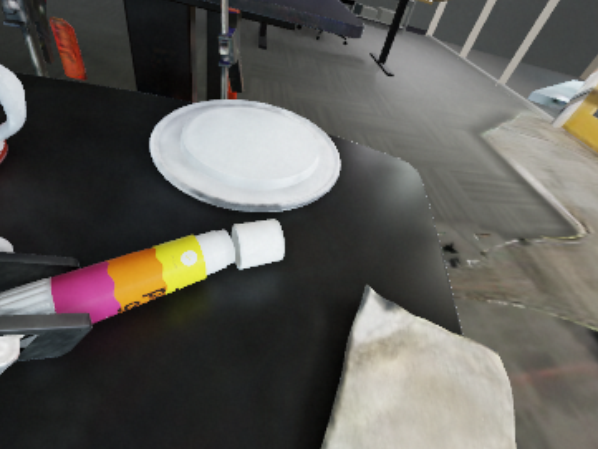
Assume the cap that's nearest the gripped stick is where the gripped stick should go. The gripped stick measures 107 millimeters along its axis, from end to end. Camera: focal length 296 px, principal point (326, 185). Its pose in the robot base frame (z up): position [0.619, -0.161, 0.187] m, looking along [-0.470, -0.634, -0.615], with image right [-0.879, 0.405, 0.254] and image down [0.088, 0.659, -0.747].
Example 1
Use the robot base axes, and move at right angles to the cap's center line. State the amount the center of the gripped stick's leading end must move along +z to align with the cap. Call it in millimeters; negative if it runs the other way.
+3

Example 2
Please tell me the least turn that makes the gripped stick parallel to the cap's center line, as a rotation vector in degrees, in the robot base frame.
[0, 2, -13]

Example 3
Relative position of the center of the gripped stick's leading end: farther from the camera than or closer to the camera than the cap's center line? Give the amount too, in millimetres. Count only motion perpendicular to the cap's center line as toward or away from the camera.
Unclear from this view: somewhere between 18 mm closer and 8 mm farther. A closer look or another angle would help.

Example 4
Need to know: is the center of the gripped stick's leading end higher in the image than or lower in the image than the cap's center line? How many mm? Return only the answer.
Higher, 2 mm

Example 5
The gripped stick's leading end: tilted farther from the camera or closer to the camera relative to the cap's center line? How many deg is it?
Farther, 10 deg

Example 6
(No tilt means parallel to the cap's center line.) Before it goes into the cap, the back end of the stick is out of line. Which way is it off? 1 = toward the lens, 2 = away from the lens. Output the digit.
1

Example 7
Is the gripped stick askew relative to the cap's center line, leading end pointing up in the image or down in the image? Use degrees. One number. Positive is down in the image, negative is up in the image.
-9

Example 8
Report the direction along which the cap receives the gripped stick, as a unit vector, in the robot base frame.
[-1.00, 0.00, 0.00]

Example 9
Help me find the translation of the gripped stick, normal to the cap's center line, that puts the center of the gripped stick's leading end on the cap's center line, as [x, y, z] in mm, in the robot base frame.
[0.0, 3.9, 2.6]

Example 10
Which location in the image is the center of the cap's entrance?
(236, 246)

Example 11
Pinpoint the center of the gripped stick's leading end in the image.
(228, 246)

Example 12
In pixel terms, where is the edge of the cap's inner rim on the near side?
(240, 246)

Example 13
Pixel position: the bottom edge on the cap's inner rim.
(238, 267)

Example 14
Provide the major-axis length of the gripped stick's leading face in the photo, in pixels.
35 px

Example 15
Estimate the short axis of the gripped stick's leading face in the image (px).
11 px

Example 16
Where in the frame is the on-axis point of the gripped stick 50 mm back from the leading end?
(146, 274)

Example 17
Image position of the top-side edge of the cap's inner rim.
(233, 226)

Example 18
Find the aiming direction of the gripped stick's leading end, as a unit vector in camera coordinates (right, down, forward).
[0.75, -0.21, 0.62]

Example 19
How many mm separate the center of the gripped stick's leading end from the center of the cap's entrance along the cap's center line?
4 mm

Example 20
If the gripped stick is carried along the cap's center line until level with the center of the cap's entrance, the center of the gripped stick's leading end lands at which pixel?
(234, 244)
